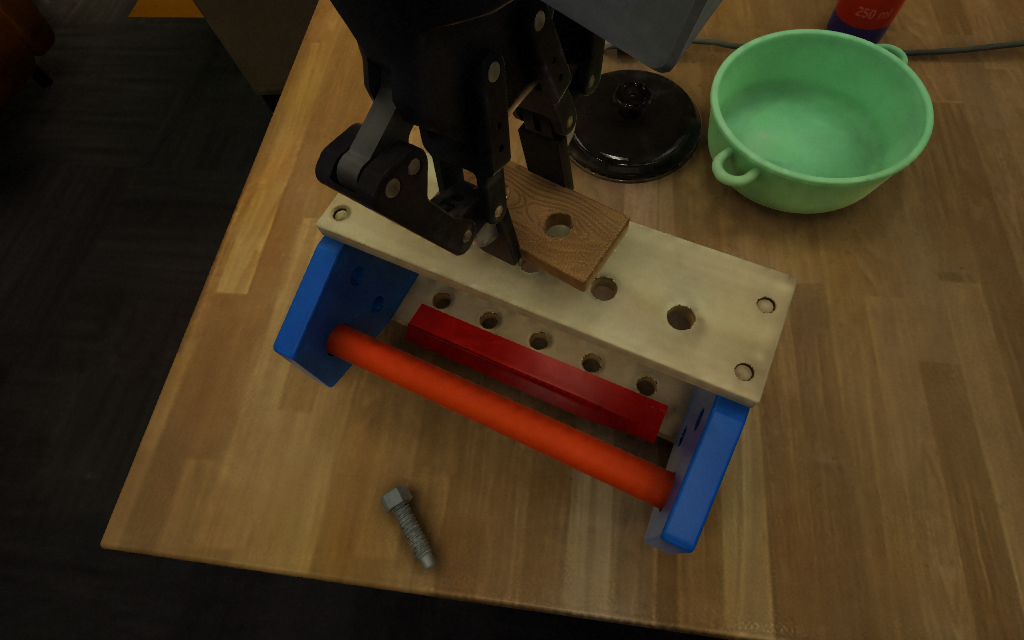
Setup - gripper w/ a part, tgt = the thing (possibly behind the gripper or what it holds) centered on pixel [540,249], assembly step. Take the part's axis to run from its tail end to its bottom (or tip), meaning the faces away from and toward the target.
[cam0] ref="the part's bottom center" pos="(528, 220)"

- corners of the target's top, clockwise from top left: (378, 135), (800, 277), (760, 404), (313, 224)
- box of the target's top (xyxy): [313, 135, 800, 404]
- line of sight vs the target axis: 32°
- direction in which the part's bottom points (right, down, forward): [0.13, 0.41, 0.91]
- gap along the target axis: 23.1 mm
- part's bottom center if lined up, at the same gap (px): (538, 223)
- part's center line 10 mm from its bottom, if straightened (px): (527, 208)
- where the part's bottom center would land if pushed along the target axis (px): (531, 246)
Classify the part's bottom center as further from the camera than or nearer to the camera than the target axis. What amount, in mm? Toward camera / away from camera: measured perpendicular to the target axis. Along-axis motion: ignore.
further, 2.3 mm
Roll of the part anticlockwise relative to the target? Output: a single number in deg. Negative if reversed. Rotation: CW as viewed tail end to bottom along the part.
-9
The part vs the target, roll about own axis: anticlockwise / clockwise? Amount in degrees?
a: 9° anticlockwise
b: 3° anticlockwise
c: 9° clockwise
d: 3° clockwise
c
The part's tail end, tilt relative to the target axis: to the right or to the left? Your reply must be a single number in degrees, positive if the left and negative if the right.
3
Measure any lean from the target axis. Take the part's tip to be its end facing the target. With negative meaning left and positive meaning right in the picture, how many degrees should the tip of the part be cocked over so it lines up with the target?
-3°
